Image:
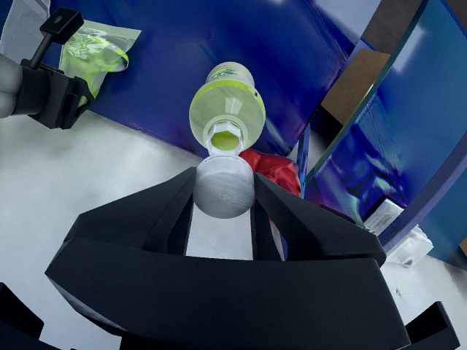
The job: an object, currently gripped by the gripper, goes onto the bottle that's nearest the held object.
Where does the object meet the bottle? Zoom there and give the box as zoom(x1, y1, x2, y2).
zoom(150, 120, 250, 220)
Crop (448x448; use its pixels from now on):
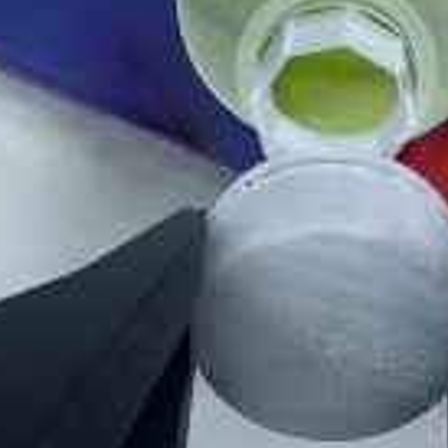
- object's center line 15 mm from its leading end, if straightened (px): (329, 339)
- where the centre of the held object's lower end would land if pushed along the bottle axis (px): (337, 127)
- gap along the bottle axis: 34.3 mm
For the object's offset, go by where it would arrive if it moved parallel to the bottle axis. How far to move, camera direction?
2.1 mm toward the camera.
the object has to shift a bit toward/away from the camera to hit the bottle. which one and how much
toward, 2.1 mm
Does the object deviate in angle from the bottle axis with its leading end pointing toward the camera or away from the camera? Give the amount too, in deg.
toward, 1°
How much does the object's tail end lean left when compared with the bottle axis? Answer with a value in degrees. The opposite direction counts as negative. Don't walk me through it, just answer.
0
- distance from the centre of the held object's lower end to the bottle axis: 2.2 mm
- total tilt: 1°
